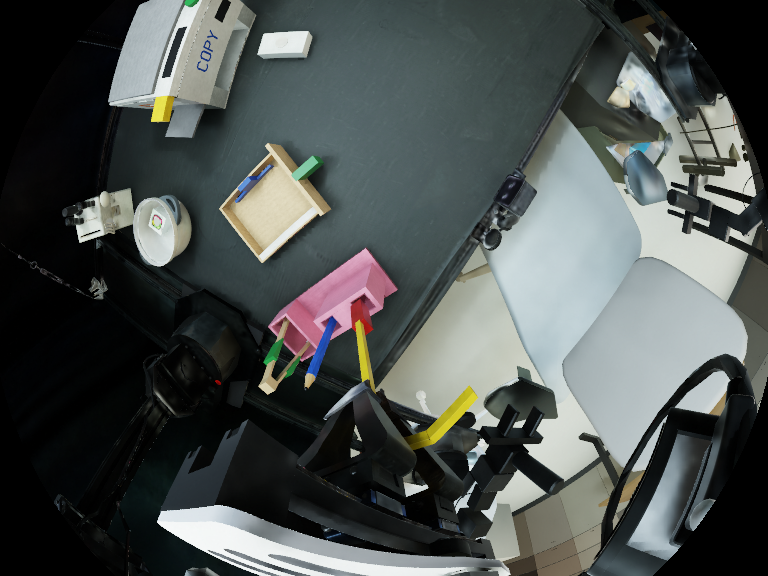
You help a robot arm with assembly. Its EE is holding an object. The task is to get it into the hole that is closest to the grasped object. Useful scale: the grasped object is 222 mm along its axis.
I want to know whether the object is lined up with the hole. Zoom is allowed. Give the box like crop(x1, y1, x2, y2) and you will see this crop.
crop(320, 260, 420, 360)
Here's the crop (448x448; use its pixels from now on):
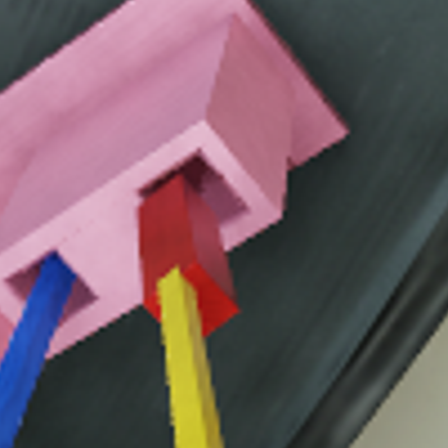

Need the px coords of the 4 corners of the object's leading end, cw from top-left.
x=135, y=207, x=180, y=172, x=216, y=214, x=171, y=249

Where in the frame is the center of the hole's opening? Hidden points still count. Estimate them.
x=192, y=202

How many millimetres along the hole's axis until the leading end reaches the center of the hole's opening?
4.6 mm

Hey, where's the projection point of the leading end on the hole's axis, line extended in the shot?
x=189, y=210

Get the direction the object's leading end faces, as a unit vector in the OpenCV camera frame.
[-0.14, -0.28, 0.95]

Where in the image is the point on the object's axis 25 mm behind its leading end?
x=181, y=247

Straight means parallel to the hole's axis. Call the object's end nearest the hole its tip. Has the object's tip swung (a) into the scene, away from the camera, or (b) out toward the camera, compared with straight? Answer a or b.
a

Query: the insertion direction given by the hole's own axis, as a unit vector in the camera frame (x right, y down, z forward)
[0.05, -0.41, 0.91]

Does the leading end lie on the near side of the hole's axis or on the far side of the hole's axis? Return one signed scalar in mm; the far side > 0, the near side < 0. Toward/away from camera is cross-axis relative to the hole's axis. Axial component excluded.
1.4

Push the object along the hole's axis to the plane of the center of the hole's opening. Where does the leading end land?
x=178, y=203

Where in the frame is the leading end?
x=175, y=211

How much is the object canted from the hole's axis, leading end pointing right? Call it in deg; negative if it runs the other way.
-8

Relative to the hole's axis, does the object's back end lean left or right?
right

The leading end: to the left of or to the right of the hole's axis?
left

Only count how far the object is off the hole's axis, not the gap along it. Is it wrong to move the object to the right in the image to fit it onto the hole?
No
